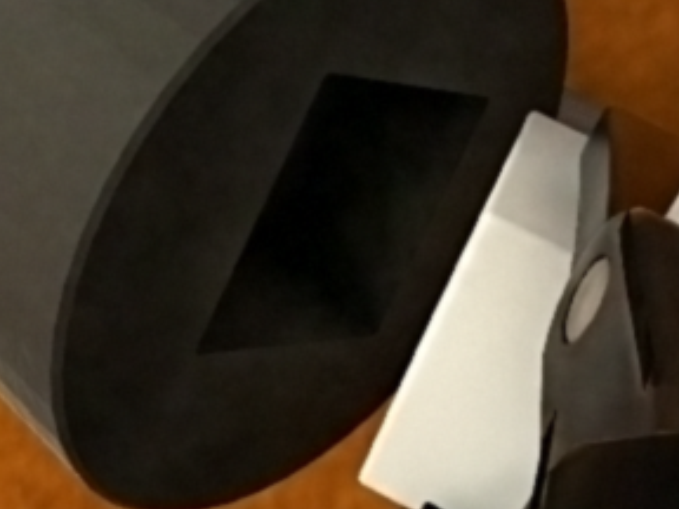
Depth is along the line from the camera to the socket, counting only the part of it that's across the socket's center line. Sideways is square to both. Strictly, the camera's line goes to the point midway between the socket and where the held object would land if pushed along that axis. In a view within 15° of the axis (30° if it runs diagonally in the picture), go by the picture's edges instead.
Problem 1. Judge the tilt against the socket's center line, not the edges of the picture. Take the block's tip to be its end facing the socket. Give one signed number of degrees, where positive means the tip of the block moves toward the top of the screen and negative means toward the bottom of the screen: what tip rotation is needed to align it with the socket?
10
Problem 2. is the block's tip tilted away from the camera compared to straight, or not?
no
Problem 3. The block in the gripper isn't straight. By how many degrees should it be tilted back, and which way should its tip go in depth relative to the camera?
26°, tip away from the camera
